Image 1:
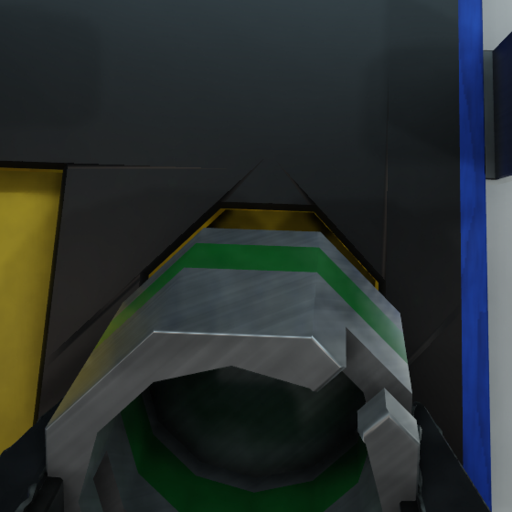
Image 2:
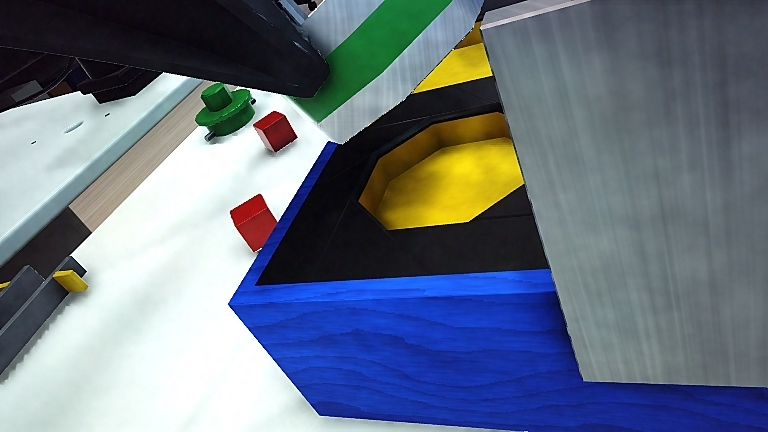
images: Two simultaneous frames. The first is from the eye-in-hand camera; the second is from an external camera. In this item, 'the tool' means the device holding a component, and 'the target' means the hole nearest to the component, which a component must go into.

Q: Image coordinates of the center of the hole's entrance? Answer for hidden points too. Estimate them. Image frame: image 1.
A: (258, 331)
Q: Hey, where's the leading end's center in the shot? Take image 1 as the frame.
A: (260, 360)
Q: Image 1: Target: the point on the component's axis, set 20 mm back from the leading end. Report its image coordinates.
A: (242, 448)
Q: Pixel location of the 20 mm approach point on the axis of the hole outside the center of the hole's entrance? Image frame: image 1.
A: (249, 347)
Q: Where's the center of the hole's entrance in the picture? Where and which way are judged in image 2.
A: (445, 159)
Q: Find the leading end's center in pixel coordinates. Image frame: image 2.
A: (402, 71)
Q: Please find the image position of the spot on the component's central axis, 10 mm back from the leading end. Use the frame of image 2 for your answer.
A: (369, 34)
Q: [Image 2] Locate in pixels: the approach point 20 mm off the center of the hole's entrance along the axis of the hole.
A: (417, 85)
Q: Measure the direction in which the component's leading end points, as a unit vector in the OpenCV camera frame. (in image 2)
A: [0.67, 0.66, 0.33]
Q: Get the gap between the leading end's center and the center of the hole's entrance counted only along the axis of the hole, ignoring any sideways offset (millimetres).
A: 24.8
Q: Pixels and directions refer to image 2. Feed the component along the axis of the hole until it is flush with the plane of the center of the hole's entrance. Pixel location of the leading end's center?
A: (439, 165)
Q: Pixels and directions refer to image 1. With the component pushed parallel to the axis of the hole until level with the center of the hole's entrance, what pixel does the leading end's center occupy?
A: (269, 338)
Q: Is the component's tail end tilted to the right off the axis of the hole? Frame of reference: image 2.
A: No
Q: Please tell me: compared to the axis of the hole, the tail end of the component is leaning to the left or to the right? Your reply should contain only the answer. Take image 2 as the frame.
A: Left
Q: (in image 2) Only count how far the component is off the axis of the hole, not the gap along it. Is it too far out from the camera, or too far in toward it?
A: Too far in toward the camera, 1.4 mm.
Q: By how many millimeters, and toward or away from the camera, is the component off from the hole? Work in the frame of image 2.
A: 1.4 mm toward the camera.
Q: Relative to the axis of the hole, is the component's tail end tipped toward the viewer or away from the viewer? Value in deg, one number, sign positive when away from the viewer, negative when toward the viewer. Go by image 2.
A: +11
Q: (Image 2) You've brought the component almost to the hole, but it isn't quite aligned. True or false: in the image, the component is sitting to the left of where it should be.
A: True
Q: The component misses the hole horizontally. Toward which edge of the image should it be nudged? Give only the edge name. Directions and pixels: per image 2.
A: right
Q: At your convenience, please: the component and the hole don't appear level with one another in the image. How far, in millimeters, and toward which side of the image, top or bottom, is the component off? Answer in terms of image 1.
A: Toward the bottom, 1.3 mm
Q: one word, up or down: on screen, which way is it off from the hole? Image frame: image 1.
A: down
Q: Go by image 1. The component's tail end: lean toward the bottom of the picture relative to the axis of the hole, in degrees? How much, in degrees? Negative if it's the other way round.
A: +22
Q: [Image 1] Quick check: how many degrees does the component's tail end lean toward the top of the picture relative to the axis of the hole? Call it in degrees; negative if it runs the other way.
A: -22
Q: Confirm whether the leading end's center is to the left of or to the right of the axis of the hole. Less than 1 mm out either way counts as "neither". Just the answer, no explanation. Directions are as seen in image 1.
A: Right
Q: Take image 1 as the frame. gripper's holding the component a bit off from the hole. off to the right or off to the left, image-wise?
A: to the right
